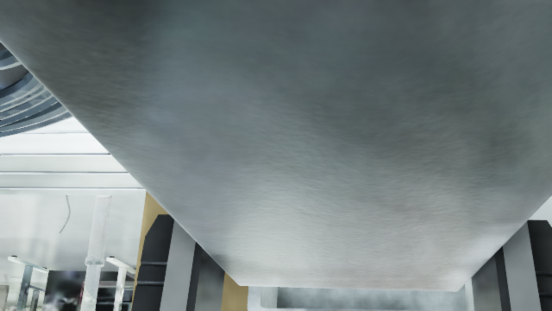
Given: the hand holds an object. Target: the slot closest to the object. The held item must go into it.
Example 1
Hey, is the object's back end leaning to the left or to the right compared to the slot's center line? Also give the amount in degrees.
right, 4°
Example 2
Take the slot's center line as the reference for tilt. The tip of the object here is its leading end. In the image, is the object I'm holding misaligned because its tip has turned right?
No
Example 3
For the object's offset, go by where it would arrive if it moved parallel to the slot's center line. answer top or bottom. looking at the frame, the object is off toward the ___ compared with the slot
top
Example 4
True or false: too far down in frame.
False
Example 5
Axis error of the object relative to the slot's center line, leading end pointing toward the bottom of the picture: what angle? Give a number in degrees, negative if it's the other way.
1
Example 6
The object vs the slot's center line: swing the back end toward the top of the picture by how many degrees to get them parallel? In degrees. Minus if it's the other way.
-1
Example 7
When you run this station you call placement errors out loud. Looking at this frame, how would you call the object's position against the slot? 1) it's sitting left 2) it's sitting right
1
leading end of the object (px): [346, 251]
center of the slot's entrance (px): [362, 270]
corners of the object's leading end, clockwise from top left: [243, 215], [455, 216], [460, 292], [237, 286]
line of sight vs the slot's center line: 11°
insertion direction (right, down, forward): [0.21, 0.37, 0.90]
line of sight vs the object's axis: 14°
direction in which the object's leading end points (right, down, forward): [0.15, 0.39, 0.91]
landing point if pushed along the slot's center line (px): [351, 263]
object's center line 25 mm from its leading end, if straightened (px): [333, 226]
